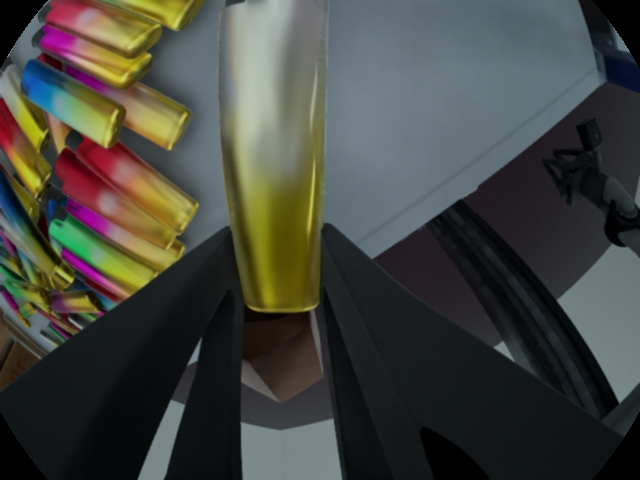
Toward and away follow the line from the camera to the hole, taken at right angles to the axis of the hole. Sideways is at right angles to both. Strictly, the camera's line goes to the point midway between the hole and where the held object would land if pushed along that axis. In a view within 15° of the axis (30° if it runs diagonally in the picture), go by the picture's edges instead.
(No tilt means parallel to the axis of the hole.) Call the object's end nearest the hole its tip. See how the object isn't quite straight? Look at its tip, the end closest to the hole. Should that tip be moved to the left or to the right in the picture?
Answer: Right

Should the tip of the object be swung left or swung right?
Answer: It should be swung right.

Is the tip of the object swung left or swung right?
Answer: It's swung left.

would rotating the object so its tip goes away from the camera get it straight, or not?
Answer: yes

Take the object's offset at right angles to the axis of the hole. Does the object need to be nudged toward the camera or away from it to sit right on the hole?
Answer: Away from it

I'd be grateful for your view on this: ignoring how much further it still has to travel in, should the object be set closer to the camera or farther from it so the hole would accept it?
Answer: farther

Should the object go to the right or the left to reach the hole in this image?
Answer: The left

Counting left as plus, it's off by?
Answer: -8 mm
